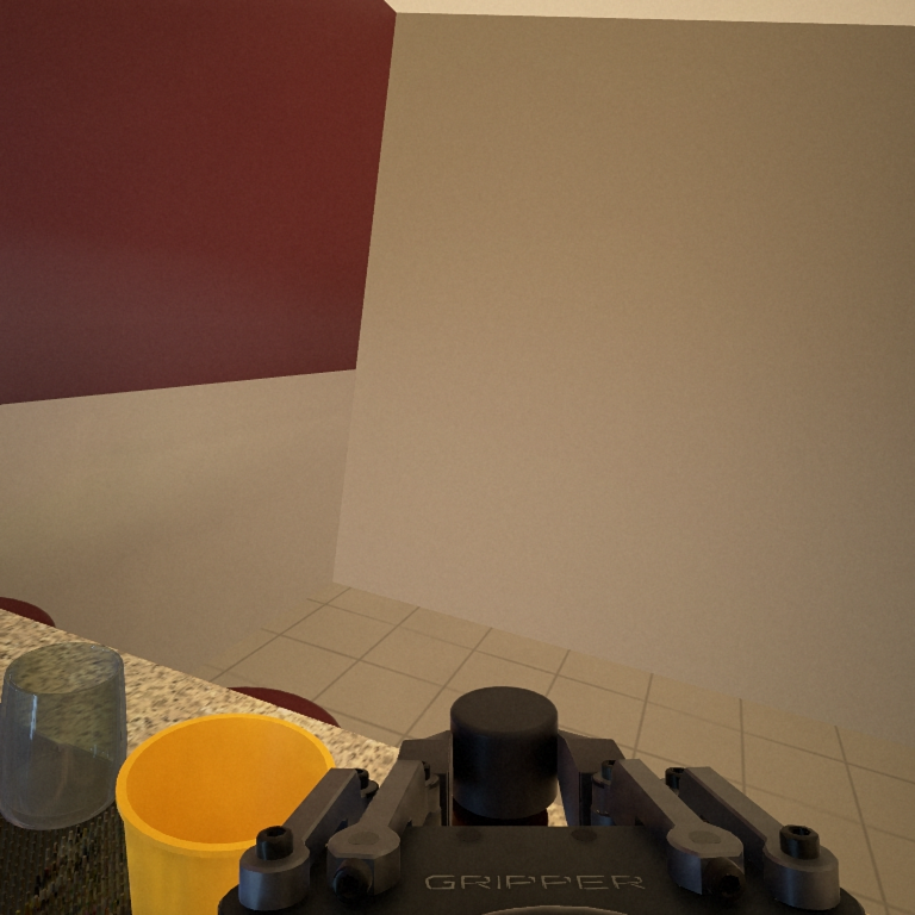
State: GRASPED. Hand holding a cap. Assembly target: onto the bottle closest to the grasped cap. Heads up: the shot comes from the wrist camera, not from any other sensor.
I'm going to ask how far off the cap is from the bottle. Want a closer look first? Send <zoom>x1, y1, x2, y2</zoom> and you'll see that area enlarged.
<zoom>400, 690, 600, 890</zoom>
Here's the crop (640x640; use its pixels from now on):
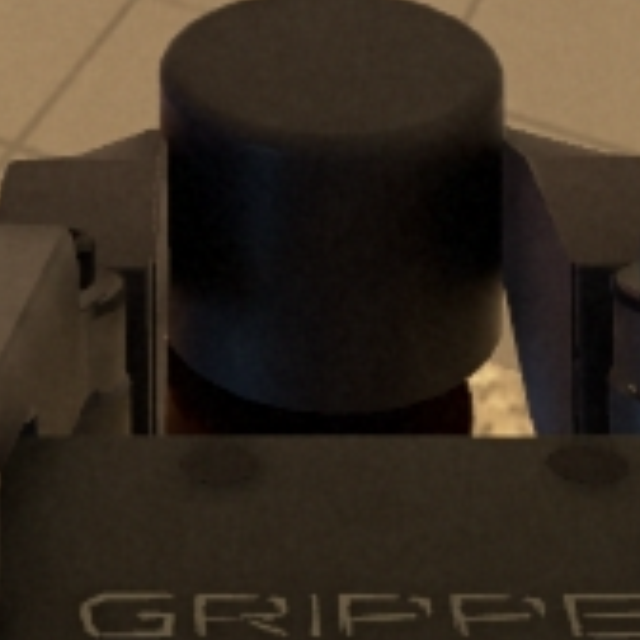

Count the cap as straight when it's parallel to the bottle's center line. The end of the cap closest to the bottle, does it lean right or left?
It leans right.

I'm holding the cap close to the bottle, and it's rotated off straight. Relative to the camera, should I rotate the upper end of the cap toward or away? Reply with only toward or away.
toward

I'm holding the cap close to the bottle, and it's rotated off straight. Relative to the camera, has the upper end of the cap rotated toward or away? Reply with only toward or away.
away

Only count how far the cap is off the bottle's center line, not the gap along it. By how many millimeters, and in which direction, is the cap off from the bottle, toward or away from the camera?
4.7 mm away from the camera

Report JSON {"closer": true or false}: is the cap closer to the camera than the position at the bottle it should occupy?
{"closer": false}

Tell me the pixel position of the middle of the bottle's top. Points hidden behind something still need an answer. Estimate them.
(320, 373)

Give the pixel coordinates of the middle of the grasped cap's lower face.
(331, 308)

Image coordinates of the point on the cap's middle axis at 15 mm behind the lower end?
(331, 152)

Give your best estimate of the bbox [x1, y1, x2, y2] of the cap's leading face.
[161, 218, 501, 413]

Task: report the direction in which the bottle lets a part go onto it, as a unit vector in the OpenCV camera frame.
[-0.14, 0.97, 0.21]

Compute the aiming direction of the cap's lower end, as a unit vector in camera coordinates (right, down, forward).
[0.01, 0.99, 0.13]

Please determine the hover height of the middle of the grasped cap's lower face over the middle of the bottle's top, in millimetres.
3.2

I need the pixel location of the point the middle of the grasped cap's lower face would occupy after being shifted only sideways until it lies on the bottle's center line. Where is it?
(325, 341)

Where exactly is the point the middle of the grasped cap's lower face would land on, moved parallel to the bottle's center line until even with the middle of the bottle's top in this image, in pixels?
(325, 339)
